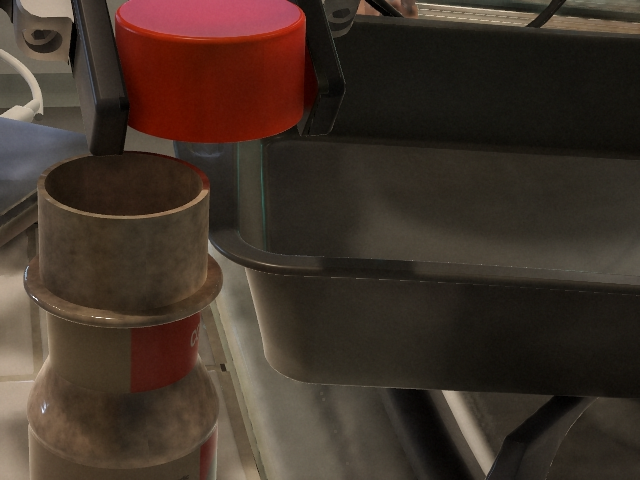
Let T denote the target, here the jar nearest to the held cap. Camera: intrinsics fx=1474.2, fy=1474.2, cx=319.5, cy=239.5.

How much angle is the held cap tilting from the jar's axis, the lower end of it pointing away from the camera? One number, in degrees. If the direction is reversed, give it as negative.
-1
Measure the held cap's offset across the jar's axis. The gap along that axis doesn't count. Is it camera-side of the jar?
No.
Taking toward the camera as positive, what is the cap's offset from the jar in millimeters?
-19 mm
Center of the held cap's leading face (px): [210, 111]
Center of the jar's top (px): [124, 182]
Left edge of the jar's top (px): [36, 181]
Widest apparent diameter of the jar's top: 173 px
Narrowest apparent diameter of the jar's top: 68 px
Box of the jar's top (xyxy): [37, 150, 209, 218]
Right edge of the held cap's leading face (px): [302, 111]
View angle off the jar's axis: 67 deg
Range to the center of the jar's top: 32.7 cm
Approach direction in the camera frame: [-0.06, 0.90, 0.43]
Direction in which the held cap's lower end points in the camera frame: [-0.03, 0.91, 0.41]
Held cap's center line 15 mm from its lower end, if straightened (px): [212, 48]
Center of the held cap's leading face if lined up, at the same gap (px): [124, 140]
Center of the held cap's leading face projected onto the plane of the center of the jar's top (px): [209, 152]
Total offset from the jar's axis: 27 mm
